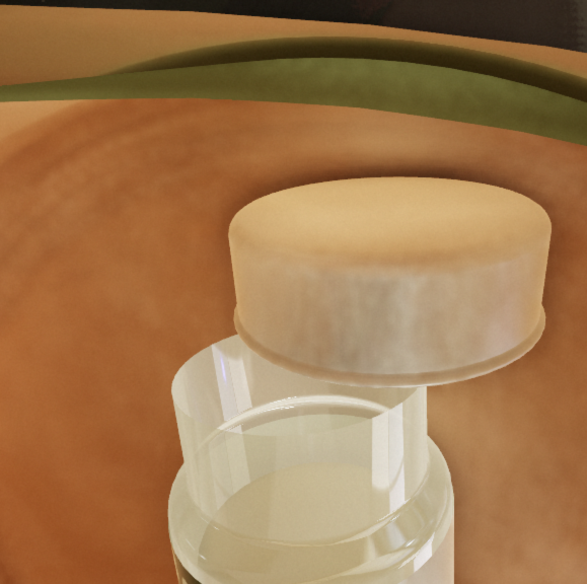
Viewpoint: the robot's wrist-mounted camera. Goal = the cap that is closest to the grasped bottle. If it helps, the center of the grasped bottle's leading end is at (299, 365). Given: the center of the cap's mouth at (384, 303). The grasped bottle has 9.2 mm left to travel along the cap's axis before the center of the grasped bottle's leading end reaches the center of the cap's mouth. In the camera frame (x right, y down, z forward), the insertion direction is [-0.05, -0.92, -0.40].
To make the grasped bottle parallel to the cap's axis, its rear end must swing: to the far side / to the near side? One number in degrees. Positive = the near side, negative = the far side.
-6
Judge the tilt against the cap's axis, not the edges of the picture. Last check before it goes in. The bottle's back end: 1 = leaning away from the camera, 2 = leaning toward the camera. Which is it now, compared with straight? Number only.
2
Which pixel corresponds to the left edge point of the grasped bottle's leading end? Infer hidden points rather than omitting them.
(176, 372)
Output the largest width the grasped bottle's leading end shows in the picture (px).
255
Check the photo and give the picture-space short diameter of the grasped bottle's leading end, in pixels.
111
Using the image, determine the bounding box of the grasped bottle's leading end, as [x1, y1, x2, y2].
[172, 321, 425, 435]
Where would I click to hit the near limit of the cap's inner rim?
(403, 386)
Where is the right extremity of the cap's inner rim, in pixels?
(530, 298)
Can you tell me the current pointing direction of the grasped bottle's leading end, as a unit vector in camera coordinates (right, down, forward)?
[-0.07, -0.95, -0.30]
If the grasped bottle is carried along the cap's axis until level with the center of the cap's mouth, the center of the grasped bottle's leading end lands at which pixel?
(294, 307)
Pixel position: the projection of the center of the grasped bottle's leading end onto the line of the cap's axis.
(384, 362)
